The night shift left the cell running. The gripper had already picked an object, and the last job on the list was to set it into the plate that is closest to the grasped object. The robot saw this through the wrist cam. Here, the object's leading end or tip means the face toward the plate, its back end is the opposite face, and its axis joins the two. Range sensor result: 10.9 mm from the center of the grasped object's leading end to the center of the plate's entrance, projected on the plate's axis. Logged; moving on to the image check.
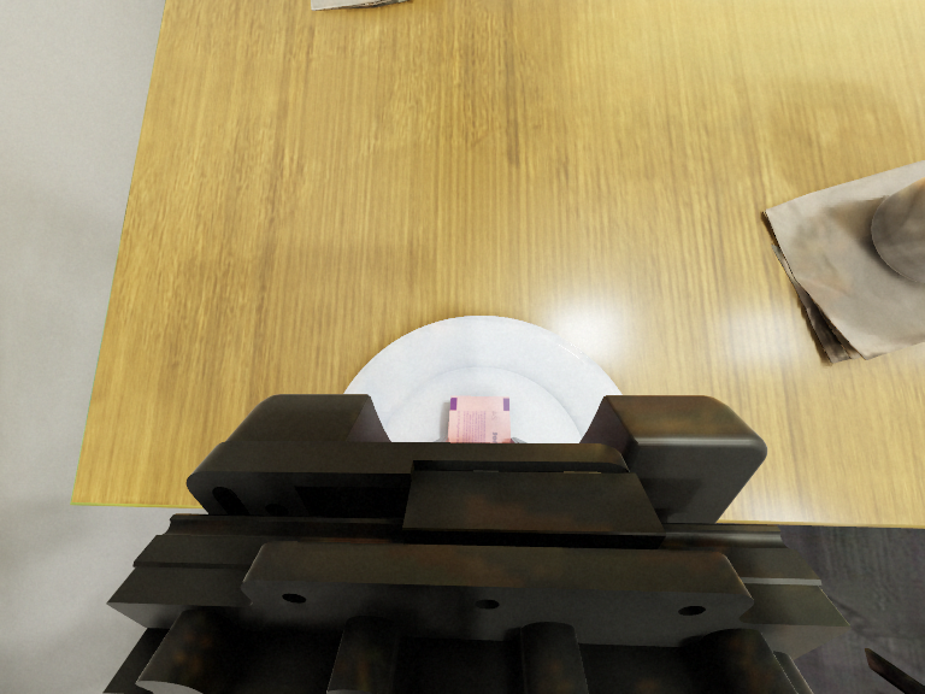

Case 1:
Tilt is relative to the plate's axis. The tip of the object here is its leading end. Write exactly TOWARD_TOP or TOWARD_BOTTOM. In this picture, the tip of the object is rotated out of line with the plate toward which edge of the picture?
TOWARD_BOTTOM
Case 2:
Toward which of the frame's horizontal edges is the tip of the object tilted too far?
Toward the bottom edge
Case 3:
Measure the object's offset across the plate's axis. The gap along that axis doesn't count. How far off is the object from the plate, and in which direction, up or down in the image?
15 mm up
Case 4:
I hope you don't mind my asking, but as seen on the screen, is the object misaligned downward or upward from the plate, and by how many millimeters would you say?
Upward, 15 mm
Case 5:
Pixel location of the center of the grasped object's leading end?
(479, 453)
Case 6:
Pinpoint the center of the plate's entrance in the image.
(481, 478)
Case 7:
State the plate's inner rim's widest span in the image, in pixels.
321 px
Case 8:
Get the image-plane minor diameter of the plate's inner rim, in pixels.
301 px
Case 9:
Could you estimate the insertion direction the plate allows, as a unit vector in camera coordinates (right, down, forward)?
[0.04, 0.15, 0.99]
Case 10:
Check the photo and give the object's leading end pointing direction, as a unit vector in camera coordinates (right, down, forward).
[0.04, 0.29, 0.96]
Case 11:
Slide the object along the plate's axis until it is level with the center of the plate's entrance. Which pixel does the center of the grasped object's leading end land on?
(479, 449)
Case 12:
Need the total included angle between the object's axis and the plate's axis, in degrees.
8°
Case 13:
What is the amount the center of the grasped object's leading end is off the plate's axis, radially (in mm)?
15 mm
